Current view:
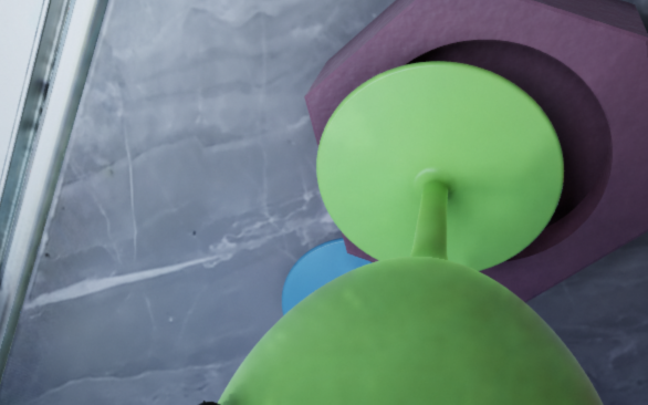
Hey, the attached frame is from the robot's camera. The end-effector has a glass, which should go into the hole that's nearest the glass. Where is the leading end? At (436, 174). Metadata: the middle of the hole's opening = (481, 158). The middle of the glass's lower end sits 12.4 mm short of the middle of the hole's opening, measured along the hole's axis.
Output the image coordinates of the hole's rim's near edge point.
(501, 40)

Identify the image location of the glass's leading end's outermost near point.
(452, 61)

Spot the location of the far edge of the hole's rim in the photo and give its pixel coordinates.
(463, 260)

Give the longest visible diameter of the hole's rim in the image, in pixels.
252

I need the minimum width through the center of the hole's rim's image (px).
222

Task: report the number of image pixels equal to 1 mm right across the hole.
3.2

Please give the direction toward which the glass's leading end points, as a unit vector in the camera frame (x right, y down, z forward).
[0.20, -0.50, 0.84]

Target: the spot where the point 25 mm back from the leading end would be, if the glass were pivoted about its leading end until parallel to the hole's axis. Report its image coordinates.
(428, 213)

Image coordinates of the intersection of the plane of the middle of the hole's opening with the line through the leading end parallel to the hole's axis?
(440, 157)

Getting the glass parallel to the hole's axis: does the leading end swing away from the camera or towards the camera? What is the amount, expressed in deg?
2° away

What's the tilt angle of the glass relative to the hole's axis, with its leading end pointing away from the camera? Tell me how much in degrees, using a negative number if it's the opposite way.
-2

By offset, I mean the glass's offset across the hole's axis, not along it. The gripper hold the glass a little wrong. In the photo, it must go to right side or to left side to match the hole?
Right side

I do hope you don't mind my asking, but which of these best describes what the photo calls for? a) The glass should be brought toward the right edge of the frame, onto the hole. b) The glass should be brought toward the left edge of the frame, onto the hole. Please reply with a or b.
a

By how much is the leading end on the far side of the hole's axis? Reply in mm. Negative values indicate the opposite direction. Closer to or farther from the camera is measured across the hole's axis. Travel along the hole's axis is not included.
1.6

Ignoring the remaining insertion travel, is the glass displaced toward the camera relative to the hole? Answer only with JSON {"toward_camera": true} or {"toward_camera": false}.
{"toward_camera": false}
